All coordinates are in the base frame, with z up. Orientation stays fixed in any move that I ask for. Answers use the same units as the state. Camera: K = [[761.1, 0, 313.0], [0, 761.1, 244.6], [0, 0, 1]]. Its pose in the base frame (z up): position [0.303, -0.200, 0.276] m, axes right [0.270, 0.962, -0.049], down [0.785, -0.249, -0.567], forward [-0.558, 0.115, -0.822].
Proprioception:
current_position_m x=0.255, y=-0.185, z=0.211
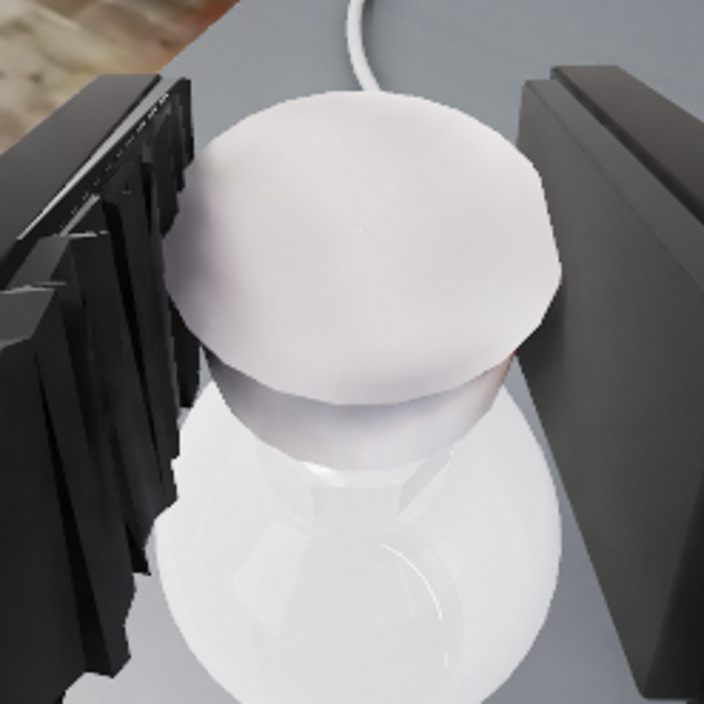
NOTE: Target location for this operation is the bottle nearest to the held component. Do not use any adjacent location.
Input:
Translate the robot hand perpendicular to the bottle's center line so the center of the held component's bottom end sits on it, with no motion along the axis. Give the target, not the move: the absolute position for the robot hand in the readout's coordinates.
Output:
x=0.255, y=-0.185, z=0.211
